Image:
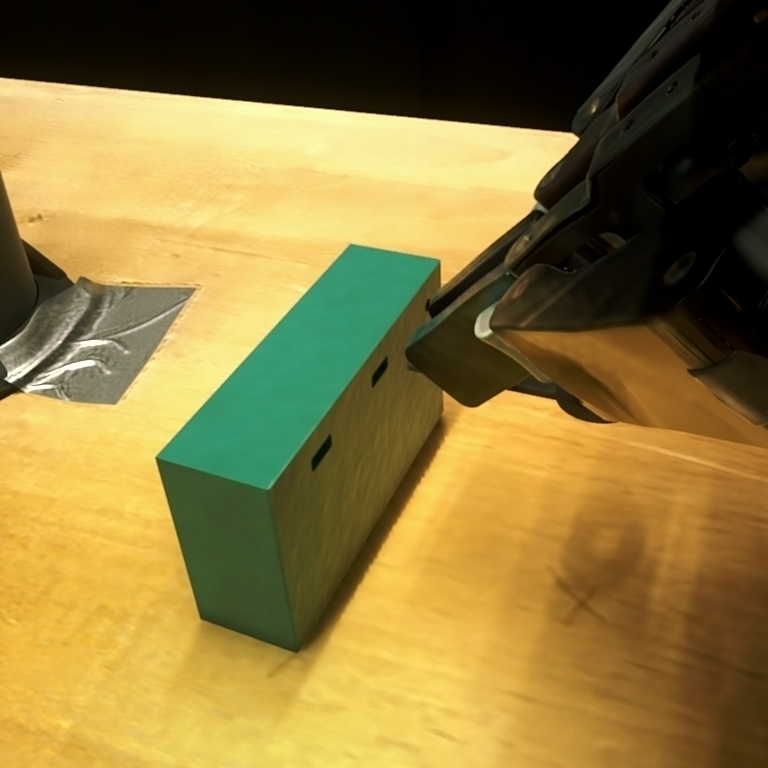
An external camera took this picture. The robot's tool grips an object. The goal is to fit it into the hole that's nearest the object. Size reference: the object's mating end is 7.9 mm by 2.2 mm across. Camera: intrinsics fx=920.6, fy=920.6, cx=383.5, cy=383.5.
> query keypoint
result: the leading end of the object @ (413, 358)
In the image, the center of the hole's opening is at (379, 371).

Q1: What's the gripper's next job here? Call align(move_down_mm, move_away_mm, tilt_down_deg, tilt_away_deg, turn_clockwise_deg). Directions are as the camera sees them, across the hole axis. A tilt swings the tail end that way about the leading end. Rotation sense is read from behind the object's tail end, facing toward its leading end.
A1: align(4.7, -0.9, 1, 1, -5)
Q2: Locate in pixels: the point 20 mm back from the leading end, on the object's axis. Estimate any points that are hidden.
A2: (494, 375)
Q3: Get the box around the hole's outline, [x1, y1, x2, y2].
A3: [371, 354, 388, 389]
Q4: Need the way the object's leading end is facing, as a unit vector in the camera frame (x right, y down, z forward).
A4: [-0.91, -0.20, 0.37]
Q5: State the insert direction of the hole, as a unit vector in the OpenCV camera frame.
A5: [-0.91, -0.21, 0.35]
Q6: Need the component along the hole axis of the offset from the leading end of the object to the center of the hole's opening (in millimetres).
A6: 7
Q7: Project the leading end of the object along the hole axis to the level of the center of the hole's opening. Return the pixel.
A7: (385, 352)
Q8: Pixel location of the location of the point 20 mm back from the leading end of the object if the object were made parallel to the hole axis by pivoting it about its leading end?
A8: (494, 376)
